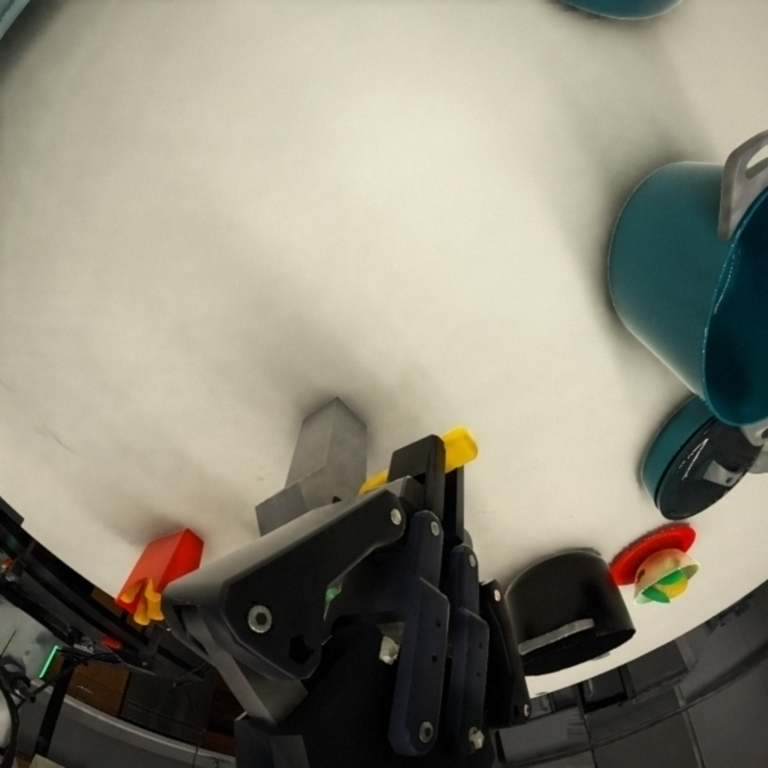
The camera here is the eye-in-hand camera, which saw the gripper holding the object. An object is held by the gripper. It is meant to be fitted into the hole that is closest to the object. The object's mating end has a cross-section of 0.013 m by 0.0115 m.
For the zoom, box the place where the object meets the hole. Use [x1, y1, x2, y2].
[310, 460, 410, 560]
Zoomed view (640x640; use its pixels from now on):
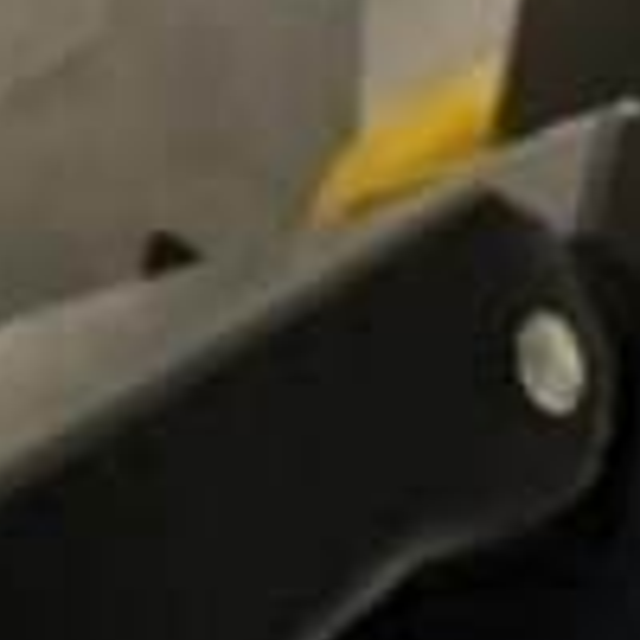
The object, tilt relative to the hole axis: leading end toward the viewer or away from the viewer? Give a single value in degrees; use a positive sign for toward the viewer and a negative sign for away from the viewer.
+1
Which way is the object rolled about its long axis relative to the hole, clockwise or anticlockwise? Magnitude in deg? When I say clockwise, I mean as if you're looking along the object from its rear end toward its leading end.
clockwise, 20 degrees
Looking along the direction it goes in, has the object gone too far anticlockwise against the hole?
No
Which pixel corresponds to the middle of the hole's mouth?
(214, 368)
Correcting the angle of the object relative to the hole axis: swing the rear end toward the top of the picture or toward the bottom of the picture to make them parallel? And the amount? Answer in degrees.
down, 1 degree
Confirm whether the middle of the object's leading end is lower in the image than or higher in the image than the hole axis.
higher
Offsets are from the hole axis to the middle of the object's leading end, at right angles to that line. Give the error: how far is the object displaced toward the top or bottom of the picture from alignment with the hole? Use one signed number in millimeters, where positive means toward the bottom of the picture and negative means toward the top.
-2 mm
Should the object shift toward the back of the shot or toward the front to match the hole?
Toward the front
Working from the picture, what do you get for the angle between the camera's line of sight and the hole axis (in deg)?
57 degrees
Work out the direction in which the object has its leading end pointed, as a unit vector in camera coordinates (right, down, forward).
[-0.79, 0.54, 0.29]
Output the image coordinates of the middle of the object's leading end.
(351, 256)
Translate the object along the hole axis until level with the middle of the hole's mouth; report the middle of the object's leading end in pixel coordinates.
(268, 298)
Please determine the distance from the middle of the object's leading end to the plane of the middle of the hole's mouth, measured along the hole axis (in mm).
7 mm
